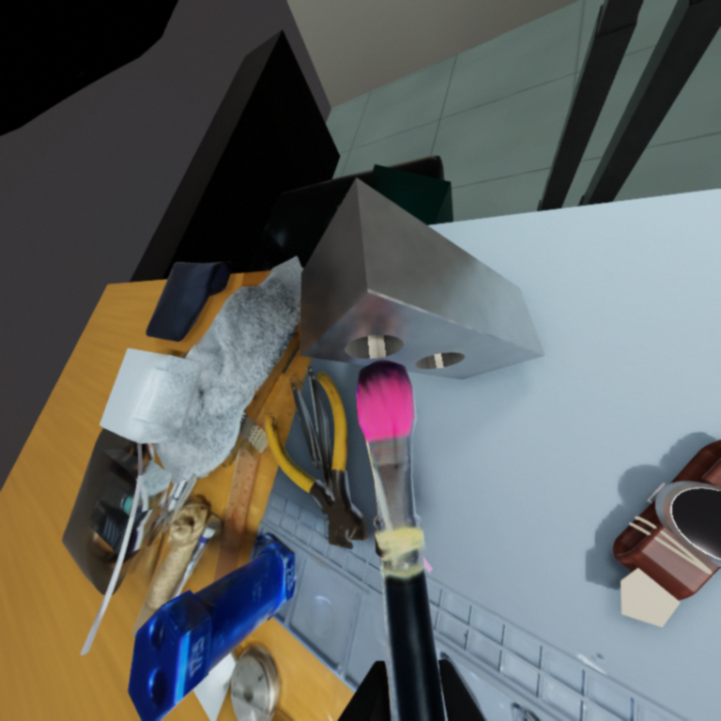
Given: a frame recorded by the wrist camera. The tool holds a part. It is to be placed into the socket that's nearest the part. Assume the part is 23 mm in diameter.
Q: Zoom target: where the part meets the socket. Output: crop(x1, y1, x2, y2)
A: crop(190, 200, 540, 550)
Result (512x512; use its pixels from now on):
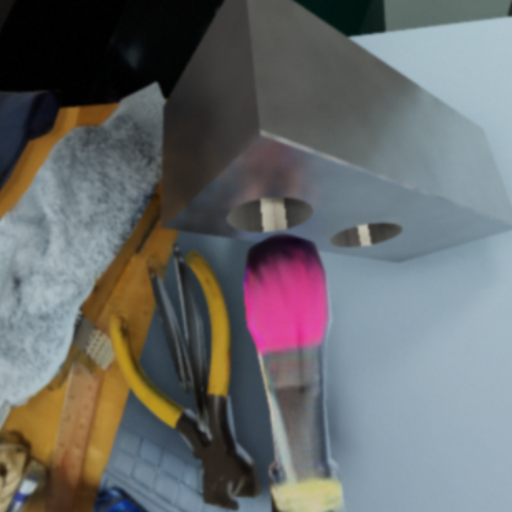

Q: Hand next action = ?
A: Swing the part's back end 2.3 degrees further from the camera, pivoting on its leading end. Shift the part 2.3 mm to the left and 6.7 mm nearer to the camera. Then guide it straight in.

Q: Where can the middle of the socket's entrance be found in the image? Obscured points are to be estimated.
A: (270, 216)

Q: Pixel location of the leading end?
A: (280, 238)

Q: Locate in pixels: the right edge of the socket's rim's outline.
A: (314, 212)

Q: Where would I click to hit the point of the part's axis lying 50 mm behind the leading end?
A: (300, 435)

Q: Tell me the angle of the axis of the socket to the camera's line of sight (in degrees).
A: 67.3 degrees

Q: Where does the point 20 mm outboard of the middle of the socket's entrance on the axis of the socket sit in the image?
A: (277, 288)

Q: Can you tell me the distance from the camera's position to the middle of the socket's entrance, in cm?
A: 9.3 cm

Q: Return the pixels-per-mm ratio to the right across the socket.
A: 3.6

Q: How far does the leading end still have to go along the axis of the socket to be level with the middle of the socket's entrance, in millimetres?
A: 4.4 mm

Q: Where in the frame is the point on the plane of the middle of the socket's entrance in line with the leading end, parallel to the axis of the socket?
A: (278, 224)
